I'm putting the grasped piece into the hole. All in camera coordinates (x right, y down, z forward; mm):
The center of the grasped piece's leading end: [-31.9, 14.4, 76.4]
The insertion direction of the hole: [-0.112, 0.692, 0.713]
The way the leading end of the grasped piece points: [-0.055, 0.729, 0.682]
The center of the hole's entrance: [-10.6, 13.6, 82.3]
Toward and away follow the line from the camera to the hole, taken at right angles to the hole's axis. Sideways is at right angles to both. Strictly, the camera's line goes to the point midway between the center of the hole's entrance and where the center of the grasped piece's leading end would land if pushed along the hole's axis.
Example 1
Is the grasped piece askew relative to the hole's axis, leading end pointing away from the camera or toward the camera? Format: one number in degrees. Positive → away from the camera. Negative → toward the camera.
-4
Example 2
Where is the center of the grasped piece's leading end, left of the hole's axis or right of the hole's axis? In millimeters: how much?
left, 21.9 mm
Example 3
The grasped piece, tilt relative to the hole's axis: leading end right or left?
right
